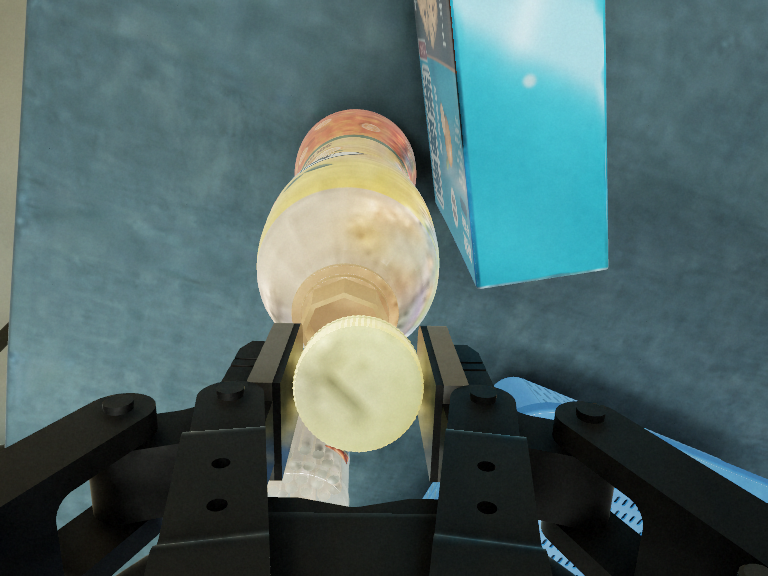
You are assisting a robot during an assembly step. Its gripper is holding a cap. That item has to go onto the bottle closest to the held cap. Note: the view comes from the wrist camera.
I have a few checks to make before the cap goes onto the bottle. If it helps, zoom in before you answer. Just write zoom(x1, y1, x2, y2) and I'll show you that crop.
zoom(250, 240, 470, 460)
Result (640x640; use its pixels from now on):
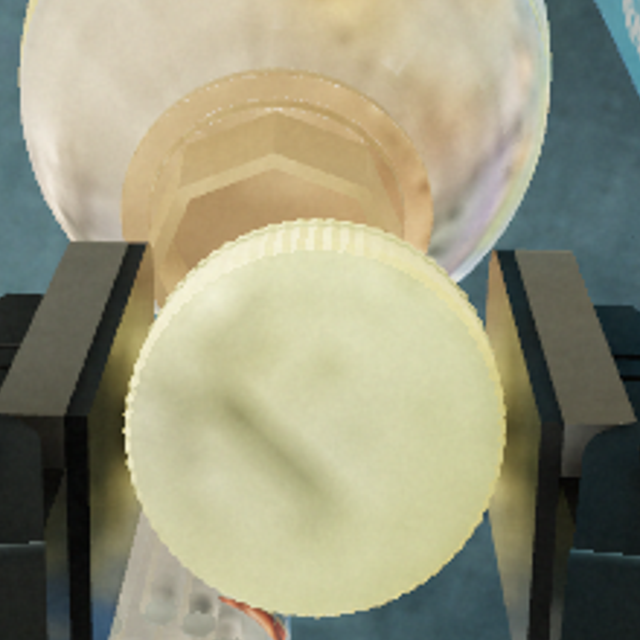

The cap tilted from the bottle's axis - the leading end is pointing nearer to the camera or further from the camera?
Further

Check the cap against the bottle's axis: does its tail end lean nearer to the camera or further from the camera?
Nearer

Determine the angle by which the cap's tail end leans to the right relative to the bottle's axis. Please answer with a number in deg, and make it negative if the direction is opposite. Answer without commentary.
-1

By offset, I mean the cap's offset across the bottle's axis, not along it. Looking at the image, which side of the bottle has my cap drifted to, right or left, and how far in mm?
Right, 4.0 mm

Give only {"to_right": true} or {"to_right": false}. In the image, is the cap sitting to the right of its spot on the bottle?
{"to_right": true}
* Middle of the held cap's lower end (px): (318, 396)
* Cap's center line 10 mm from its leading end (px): (318, 423)
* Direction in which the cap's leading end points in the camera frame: [-0.04, -0.07, 1.00]
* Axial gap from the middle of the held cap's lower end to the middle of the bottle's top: 21.9 mm
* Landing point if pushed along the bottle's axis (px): (315, 274)
